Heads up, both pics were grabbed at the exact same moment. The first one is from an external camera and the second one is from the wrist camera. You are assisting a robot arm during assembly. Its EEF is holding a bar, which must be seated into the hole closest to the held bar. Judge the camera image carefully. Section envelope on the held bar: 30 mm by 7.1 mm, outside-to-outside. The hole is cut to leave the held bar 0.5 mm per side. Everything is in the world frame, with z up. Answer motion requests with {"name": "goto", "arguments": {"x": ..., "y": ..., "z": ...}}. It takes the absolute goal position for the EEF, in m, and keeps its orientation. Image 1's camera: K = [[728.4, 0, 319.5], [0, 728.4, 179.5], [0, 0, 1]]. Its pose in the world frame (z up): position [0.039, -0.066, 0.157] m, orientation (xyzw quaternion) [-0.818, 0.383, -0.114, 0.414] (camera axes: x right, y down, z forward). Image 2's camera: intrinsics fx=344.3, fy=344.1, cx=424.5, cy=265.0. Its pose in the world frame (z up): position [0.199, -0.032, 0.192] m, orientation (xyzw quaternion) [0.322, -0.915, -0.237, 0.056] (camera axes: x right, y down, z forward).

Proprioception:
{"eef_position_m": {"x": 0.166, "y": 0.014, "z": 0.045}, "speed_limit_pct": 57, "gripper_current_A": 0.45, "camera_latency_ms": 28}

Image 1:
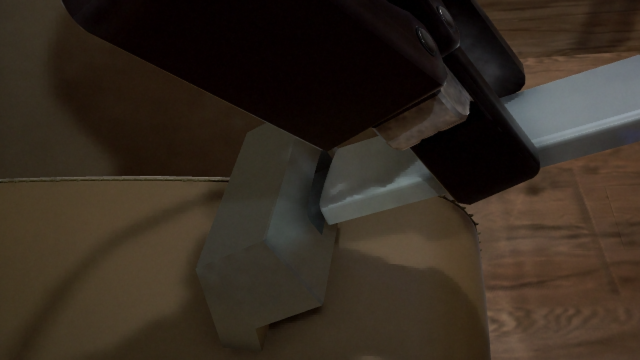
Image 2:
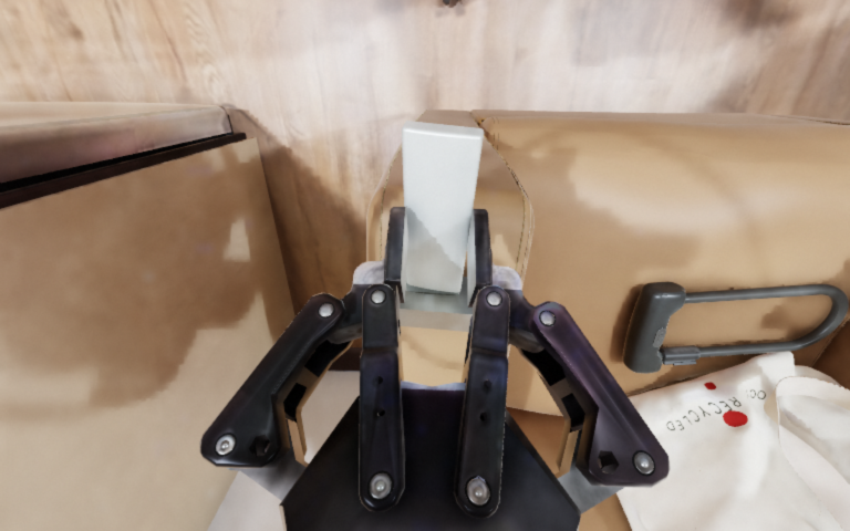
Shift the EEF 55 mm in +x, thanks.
{"name": "goto", "arguments": {"x": 0.221, "y": 0.014, "z": 0.045}}
